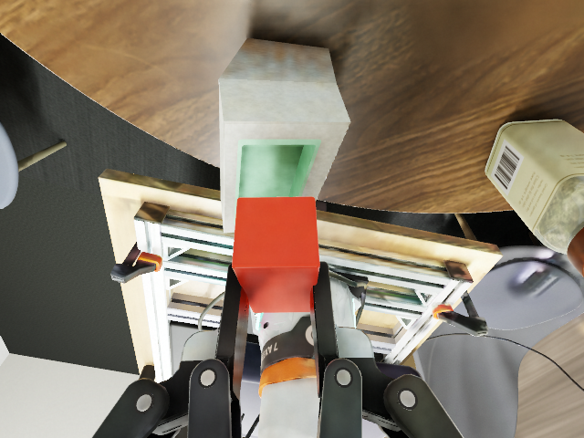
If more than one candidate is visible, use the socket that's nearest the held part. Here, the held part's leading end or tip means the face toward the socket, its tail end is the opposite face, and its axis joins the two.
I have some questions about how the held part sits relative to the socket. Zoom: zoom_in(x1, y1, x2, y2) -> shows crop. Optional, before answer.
zoom_in(130, 120, 350, 340)
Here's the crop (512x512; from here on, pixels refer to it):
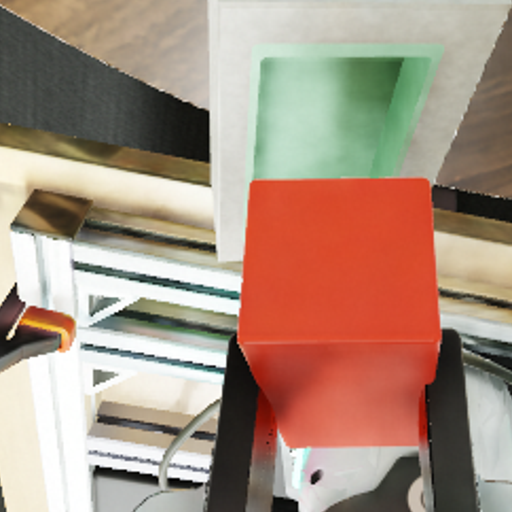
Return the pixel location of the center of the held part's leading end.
[347, 262]
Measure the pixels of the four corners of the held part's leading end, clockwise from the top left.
[248, 176], [430, 173], [417, 322], [290, 324]
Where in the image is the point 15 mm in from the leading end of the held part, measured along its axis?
[347, 334]
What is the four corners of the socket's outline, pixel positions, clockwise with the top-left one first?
[260, 57], [433, 55], [373, 227], [248, 235]
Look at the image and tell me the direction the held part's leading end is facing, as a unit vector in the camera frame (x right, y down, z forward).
[-0.01, -0.86, 0.51]
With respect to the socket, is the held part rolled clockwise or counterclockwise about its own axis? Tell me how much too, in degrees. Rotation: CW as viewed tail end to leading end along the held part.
11° counterclockwise
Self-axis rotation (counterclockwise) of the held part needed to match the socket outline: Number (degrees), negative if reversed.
-11
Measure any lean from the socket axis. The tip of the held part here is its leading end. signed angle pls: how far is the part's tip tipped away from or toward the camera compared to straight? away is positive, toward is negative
+2°
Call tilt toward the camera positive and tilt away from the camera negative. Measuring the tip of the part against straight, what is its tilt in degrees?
-2°
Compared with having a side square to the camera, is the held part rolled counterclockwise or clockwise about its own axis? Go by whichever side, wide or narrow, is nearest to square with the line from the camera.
Counterclockwise
